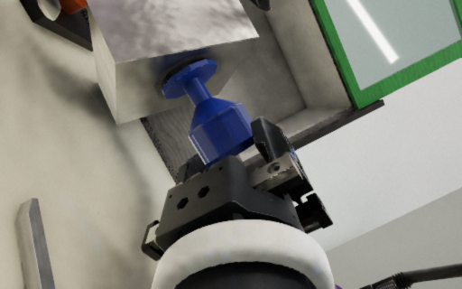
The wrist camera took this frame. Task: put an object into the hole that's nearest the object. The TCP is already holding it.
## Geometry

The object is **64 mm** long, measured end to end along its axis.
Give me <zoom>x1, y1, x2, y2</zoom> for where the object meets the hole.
<zoom>90, 30, 300, 240</zoom>
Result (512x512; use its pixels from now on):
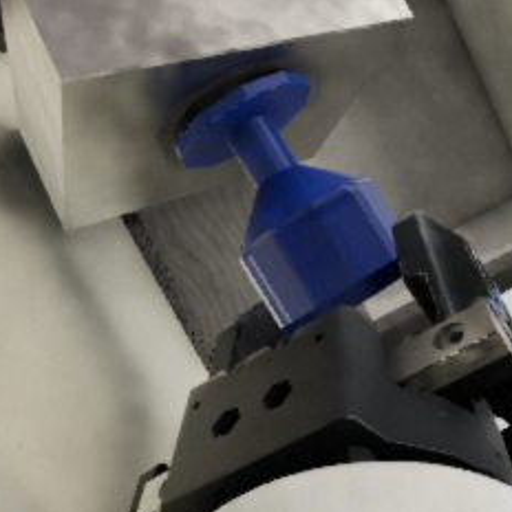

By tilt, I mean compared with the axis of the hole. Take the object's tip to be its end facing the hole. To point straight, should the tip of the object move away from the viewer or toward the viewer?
away

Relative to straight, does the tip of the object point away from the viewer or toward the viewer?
toward

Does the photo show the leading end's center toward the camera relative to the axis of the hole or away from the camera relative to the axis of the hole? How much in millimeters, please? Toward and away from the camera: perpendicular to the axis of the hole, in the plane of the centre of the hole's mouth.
toward, 8.7 mm
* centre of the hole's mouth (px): (240, 114)
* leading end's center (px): (240, 116)
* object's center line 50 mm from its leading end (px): (330, 262)
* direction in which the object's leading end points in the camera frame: [-0.52, -0.85, 0.00]
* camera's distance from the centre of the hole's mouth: 19.5 cm
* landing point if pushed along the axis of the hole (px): (233, 103)
